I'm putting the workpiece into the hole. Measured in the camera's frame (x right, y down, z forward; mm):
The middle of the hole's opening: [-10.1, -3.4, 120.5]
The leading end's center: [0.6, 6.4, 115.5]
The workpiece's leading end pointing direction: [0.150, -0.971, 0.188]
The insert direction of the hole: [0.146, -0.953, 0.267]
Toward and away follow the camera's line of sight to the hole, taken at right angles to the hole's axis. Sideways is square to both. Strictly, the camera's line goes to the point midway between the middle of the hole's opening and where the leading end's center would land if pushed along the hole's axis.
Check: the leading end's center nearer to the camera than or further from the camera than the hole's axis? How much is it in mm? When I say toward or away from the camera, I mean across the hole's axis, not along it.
nearer, 3 mm

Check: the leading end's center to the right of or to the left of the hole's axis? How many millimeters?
right, 12 mm

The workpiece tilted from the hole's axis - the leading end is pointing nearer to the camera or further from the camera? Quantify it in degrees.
nearer, 5 degrees

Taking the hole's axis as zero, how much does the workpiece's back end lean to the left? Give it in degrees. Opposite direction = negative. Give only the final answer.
0
